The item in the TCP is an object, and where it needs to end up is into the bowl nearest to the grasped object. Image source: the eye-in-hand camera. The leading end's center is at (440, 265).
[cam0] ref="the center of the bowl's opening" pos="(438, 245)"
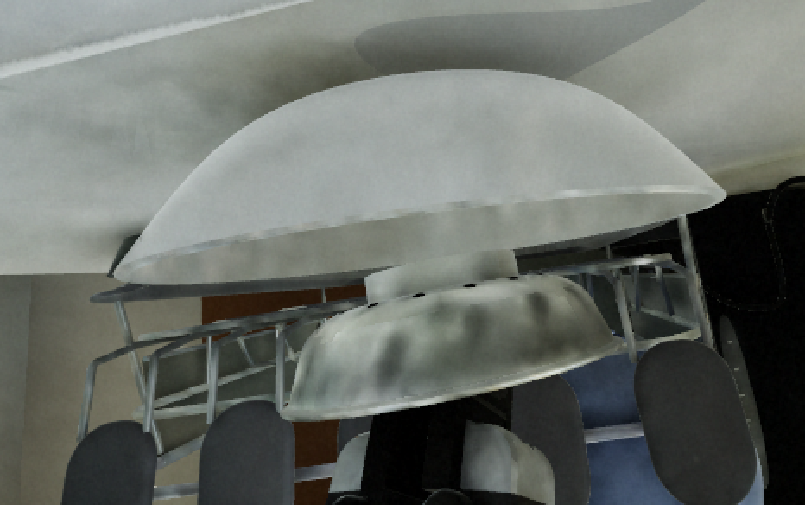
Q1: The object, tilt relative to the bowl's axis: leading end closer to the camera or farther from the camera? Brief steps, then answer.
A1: If it were straight, the object would be seen about 88° from end-on
It's seen about 84° from end-on
Its rear end leans 88 - 84 = 4° closer to the camera, so its leading end points farther from the camera
So: farther
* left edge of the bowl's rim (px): (171, 283)
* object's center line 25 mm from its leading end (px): (457, 369)
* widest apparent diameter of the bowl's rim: 579 px
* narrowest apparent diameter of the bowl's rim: 50 px
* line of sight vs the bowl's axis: 86°
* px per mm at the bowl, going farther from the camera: 0.3
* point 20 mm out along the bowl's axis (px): (448, 325)
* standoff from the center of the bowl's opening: 5.3 mm
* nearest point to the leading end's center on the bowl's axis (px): (441, 265)
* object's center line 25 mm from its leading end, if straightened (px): (453, 369)
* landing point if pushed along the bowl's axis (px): (438, 244)
